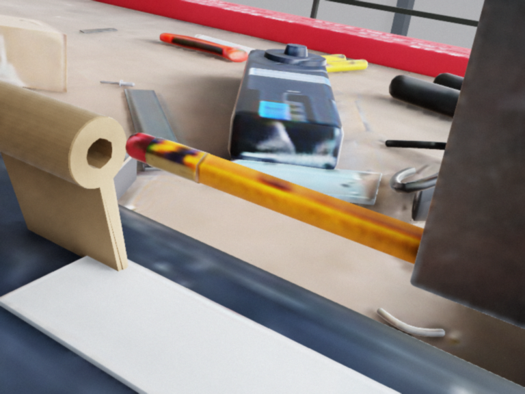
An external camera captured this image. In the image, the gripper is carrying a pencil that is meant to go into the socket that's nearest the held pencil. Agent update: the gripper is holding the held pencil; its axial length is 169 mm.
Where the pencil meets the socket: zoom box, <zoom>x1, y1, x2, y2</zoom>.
<zoom>70, 30, 240, 200</zoom>
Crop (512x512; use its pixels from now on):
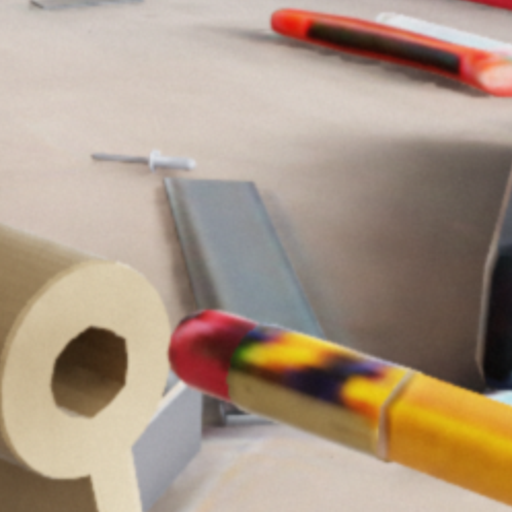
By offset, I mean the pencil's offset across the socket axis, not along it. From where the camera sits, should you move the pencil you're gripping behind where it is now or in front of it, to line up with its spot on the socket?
Behind
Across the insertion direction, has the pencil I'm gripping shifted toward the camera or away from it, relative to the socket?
It has shifted toward the camera.
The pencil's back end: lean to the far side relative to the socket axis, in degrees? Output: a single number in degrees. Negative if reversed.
1
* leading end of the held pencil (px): (190, 343)
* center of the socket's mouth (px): (91, 372)
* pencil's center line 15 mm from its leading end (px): (326, 392)
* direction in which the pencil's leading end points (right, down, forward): [-0.86, -0.31, 0.41]
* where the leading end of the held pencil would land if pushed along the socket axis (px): (91, 307)
